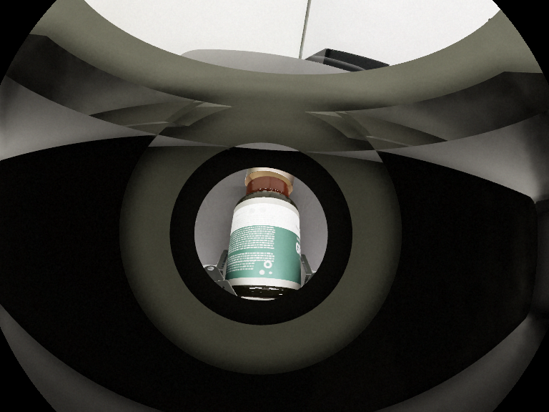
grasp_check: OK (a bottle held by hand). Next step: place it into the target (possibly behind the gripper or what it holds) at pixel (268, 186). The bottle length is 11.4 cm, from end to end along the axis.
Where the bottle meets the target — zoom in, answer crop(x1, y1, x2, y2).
crop(170, 130, 360, 320)
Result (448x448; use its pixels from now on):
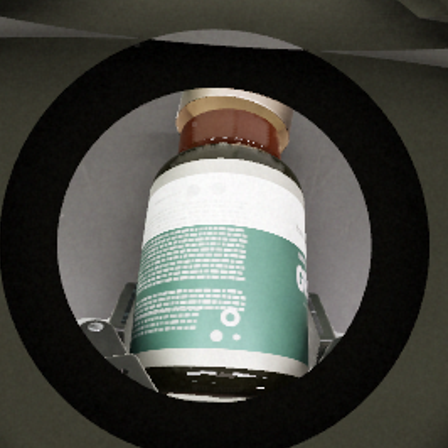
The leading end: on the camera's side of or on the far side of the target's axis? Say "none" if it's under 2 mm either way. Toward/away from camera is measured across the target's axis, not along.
none
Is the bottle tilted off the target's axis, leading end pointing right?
No
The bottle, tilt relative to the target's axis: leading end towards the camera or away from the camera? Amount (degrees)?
Away, 4.6°
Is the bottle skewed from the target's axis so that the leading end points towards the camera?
No
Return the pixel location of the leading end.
(229, 142)
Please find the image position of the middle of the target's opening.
(231, 132)
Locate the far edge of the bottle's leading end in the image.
(224, 171)
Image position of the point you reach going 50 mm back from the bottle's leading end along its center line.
(224, 242)
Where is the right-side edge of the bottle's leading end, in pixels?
(279, 148)
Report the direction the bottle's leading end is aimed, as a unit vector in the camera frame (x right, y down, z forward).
[0.03, -0.83, 0.56]
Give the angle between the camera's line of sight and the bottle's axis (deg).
51.9°
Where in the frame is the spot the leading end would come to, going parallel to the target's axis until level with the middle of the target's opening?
(232, 132)
